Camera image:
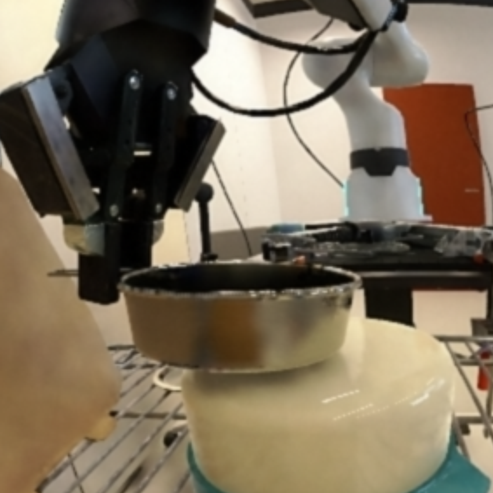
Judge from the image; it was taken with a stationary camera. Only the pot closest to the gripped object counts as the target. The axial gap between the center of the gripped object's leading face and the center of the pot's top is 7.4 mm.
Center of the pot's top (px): (316, 346)
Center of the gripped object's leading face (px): (239, 338)
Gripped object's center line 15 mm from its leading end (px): (238, 303)
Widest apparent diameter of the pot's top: 255 px
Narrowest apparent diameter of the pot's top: 86 px
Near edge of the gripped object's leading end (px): (231, 375)
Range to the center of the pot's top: 18.1 cm
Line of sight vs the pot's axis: 71.9°
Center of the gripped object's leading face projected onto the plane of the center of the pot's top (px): (241, 354)
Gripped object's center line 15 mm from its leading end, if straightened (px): (234, 303)
